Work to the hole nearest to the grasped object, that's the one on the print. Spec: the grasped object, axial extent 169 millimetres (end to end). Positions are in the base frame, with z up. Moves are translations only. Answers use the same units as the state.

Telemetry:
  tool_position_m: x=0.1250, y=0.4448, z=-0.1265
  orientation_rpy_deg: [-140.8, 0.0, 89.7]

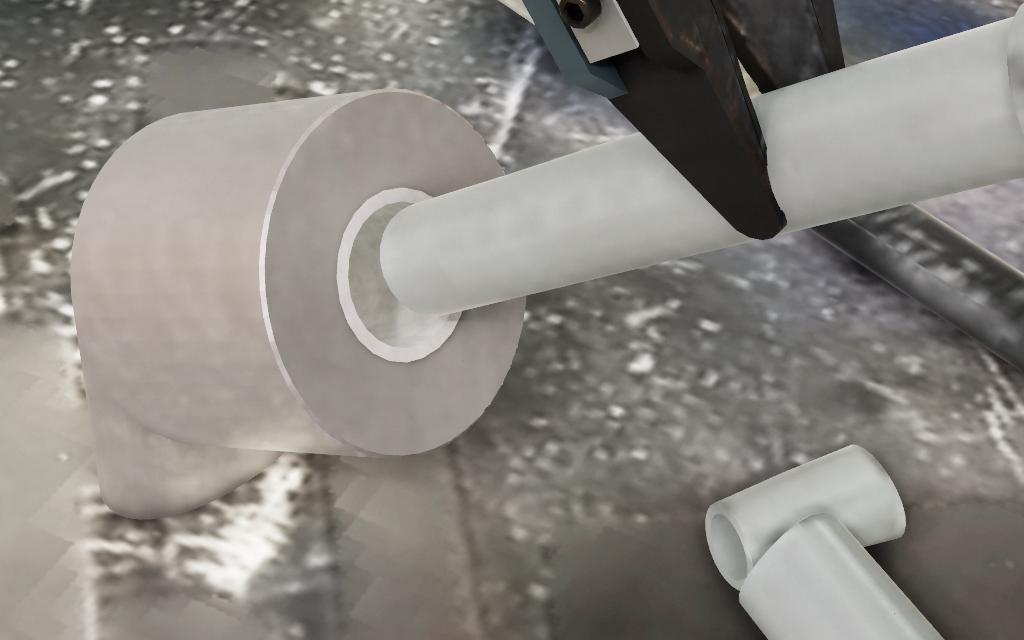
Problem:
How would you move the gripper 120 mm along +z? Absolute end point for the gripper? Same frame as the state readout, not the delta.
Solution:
x=0.1250, y=0.4448, z=-0.0065
